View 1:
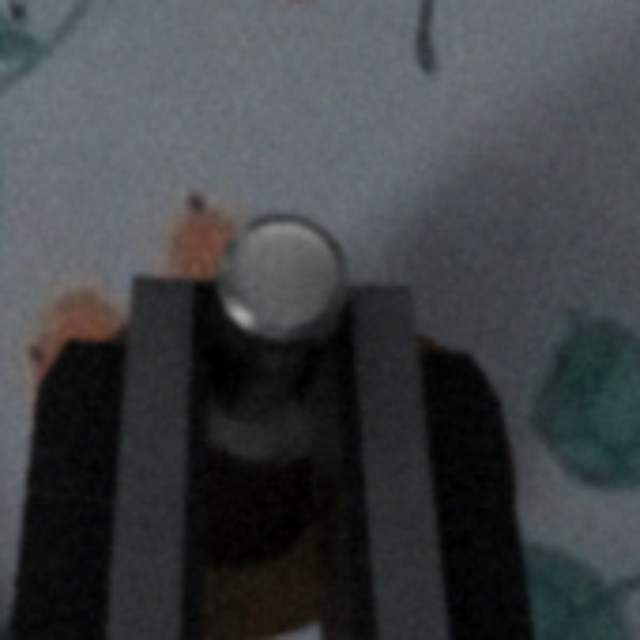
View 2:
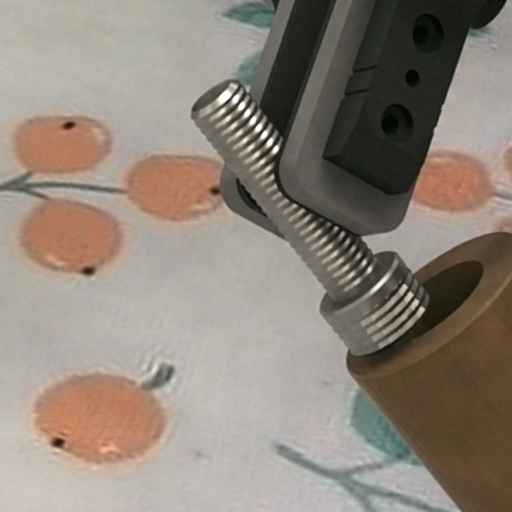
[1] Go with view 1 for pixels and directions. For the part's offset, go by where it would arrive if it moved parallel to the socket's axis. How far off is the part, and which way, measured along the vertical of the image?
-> 7.4 mm toward the top
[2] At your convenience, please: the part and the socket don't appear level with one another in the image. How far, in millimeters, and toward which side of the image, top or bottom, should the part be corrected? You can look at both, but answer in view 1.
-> Toward the bottom, 7.4 mm
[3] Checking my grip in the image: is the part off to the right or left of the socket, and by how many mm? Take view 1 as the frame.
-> Right, 2.2 mm
